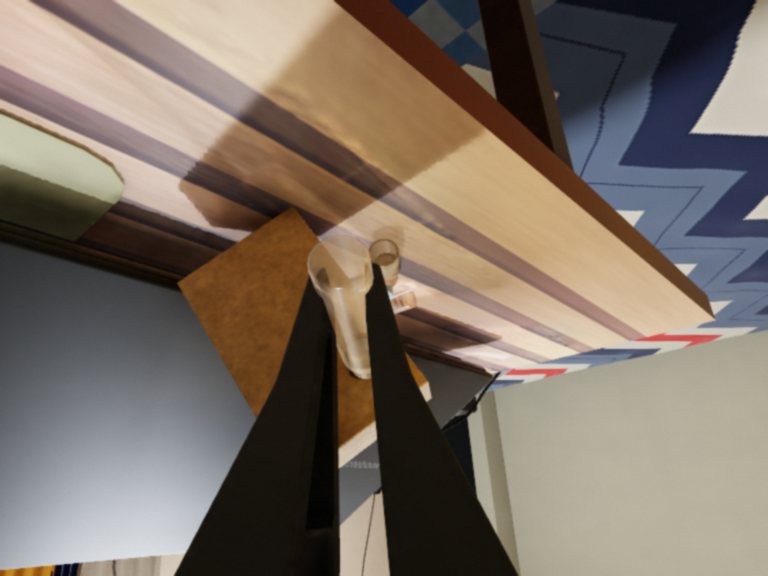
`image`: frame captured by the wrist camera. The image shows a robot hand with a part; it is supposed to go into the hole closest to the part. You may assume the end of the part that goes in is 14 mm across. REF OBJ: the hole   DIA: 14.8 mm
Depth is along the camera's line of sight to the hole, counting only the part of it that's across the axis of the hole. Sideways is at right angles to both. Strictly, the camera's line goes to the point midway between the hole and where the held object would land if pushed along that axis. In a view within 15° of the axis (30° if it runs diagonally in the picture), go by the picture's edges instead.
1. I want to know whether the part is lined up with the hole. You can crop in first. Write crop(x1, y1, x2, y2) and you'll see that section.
crop(300, 290, 430, 420)
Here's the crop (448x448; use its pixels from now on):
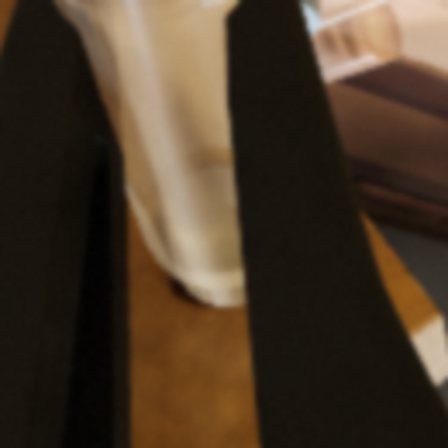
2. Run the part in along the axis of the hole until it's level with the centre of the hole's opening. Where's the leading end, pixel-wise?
(232, 260)
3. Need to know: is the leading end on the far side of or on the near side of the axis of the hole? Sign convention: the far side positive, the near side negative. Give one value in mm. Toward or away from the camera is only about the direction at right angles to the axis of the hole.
-3.3
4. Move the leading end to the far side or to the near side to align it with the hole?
Far side
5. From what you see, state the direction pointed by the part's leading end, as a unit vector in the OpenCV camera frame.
[0.05, 0.47, 0.88]
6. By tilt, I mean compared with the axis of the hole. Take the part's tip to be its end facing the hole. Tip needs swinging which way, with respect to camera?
Away from the camera.
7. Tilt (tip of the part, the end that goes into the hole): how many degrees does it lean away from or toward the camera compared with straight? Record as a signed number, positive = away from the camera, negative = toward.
-2°
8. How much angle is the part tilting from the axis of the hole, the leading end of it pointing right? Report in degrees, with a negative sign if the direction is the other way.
-6
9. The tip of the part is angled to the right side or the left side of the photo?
It is angled to the left side.
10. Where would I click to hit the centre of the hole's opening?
(216, 233)
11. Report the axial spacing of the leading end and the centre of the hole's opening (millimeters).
2.0
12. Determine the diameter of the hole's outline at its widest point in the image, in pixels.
150
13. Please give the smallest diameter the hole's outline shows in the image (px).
141
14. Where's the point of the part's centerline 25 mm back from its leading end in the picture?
(205, 157)
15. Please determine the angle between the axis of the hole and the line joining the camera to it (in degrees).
18
